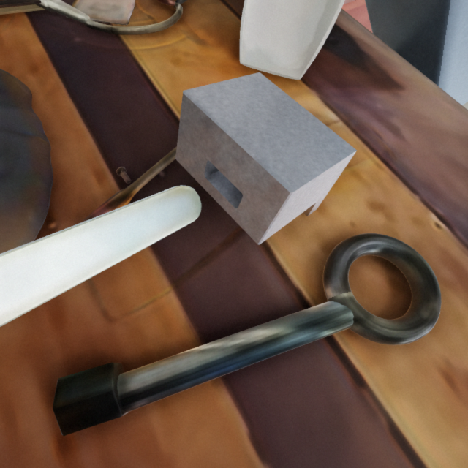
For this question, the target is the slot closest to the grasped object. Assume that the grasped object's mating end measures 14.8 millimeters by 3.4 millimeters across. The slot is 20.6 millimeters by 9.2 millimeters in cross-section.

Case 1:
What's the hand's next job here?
Twist the grasped object 39° anticlockwise, as seen from its tail end. Then guide it straight in.
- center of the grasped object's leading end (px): [198, 197]
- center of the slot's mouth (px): [222, 184]
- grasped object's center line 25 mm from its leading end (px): [135, 227]
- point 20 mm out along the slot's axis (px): [180, 206]
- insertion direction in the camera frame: [0.70, -0.47, 0.53]
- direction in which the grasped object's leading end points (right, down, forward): [0.72, -0.44, 0.54]
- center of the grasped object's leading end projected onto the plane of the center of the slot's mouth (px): [222, 185]
